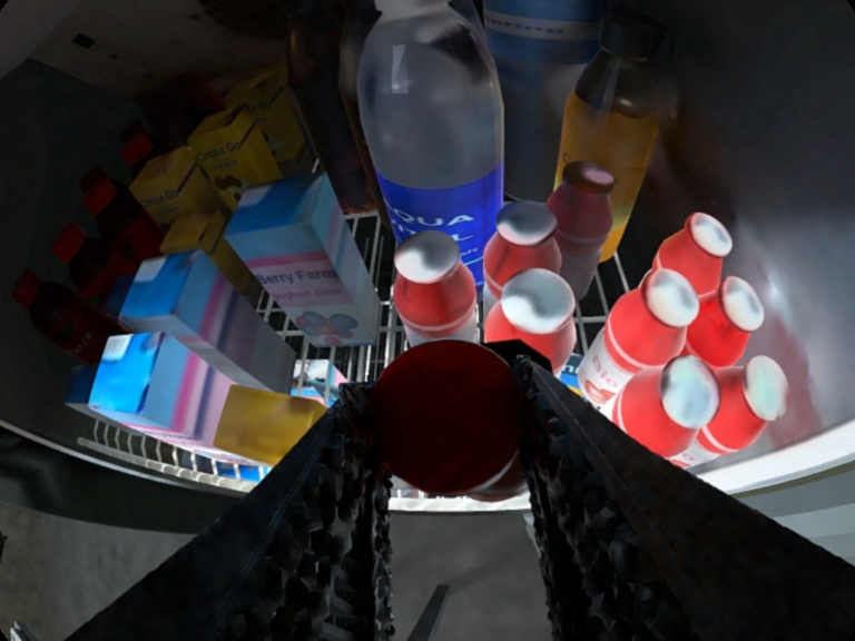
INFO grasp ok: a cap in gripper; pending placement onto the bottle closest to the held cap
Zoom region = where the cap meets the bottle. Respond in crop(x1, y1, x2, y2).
crop(270, 250, 590, 570)
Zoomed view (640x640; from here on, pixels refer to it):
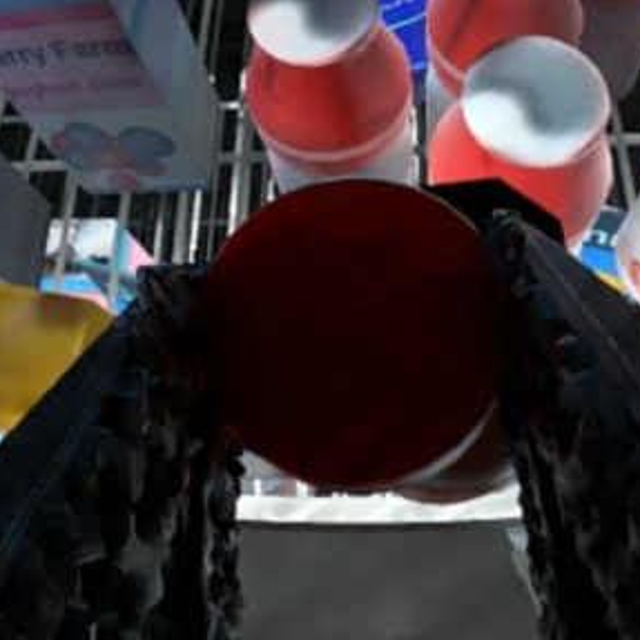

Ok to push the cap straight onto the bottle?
No. Tilt the cap's top 3.1° away from the camera, pivoting on its bottom. Move the cap 12.3 mm right and 11.6 mm away from the camera. Then push it straight on.

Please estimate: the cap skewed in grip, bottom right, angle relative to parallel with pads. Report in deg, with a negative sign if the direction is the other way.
0.0

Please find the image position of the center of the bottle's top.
(472, 266)

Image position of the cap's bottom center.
(362, 353)

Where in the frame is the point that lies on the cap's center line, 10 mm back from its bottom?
(355, 335)

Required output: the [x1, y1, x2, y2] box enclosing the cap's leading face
[222, 221, 503, 494]

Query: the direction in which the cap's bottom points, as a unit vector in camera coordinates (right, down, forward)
[0.13, 0.45, 0.89]

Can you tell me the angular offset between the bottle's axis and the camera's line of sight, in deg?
20.3

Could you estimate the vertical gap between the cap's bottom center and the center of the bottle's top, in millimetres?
3.7

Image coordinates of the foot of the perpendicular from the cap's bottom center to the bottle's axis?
(475, 255)

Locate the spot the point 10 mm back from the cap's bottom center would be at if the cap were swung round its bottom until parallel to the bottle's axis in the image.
(355, 330)

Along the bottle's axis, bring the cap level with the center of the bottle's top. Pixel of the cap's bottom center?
(364, 360)
